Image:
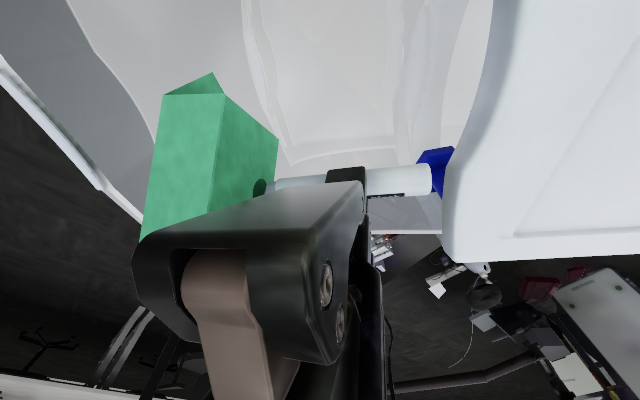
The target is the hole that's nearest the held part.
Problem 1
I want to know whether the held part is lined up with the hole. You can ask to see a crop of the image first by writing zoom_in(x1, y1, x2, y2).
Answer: zoom_in(190, 140, 290, 240)
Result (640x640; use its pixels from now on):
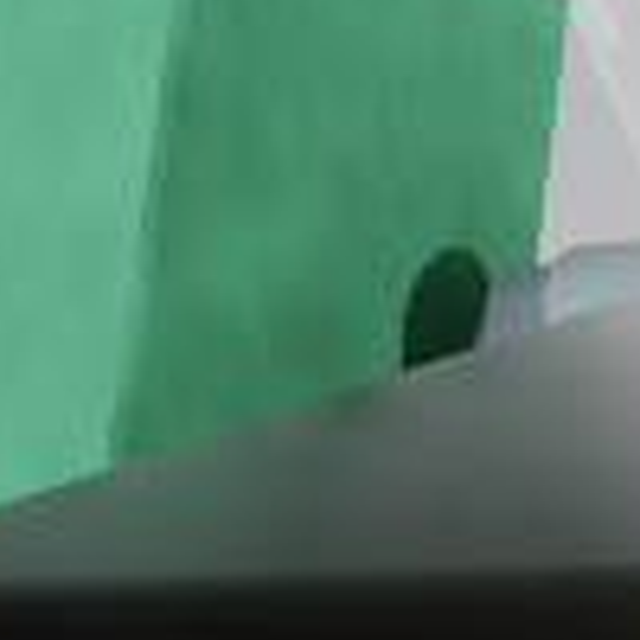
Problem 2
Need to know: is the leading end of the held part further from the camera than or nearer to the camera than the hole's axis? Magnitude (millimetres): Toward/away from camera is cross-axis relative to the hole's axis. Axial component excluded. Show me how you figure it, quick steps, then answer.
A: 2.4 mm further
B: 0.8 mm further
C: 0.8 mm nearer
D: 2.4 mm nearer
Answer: Leading end at (477,340), hole at (452,341)
Gap along the axis ≈ 4.2 mm
Pushed straight in, it lands at (441,336)
Its miss has a component of 11.4 px nearer to the camera
Scale that way ≈ 4.75 px/mm
Offset = 11.4 / 4.75 = 2.4 mm
Answer: D
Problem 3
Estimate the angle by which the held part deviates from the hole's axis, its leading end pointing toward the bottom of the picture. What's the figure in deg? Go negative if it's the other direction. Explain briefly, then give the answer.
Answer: Leading end at (477,340)
10 mm back along its center line: (562,333)
If it were straight, that would be at (564,348)
The difference has a component of 15.3 px toward the top of the picture
At about 9.6 px/mm, that's 15.3 / 9.6 = 1.6 mm
Its back end leans asin(1.6 / 10) = 9° that way, so its leading end points toward the bottom of the picture
Answer: +9
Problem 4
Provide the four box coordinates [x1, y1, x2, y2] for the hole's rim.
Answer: [400, 246, 498, 435]
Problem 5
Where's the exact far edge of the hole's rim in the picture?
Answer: (498,346)
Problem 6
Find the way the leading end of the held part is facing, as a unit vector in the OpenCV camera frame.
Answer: [-0.95, 0.07, 0.29]
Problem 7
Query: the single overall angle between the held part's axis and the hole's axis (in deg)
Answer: 10°
